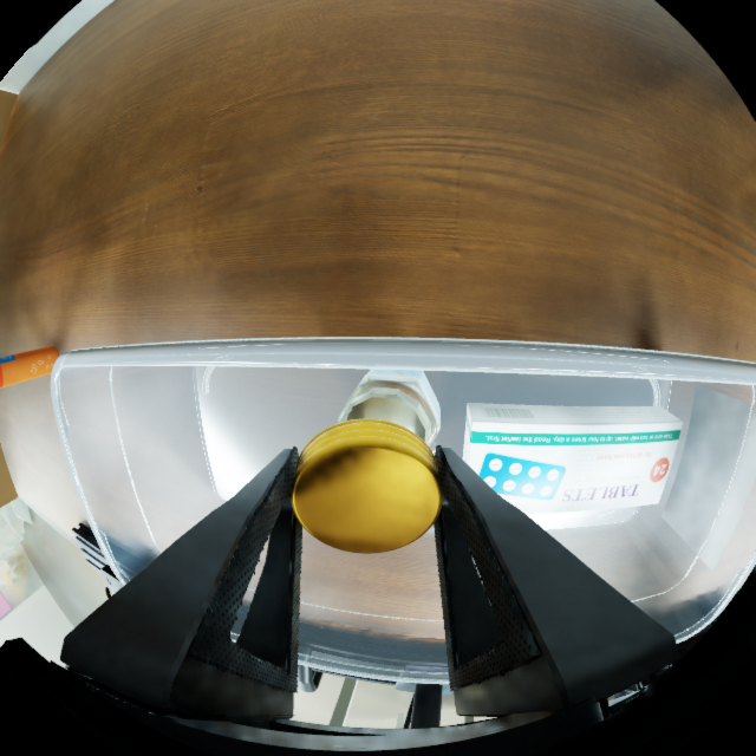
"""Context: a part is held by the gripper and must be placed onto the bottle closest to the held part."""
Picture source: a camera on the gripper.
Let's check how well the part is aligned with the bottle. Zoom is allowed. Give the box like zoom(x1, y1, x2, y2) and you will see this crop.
zoom(280, 350, 490, 560)
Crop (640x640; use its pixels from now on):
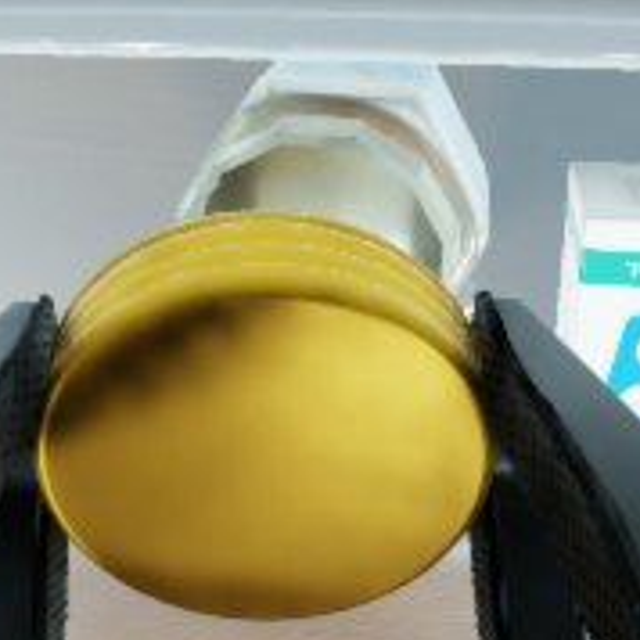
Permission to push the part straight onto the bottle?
No. Swing the part's rear end 13° left and 4° closer to the camera, pivoting on its leading end. Then push it straight on.
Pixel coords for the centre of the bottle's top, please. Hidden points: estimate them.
(313, 268)
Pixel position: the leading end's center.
(265, 399)
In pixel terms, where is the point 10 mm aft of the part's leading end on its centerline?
(264, 470)
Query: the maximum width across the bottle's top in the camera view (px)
281 px
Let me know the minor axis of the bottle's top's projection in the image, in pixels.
254 px
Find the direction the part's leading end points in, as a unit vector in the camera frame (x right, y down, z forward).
[-0.03, -0.35, 0.94]
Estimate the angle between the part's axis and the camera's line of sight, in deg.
38°
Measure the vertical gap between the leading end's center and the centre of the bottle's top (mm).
32.8 mm
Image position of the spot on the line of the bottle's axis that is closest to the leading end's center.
(260, 400)
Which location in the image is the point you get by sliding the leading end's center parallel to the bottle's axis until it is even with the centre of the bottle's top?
(316, 267)
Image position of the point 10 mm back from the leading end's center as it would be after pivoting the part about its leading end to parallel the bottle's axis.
(242, 456)
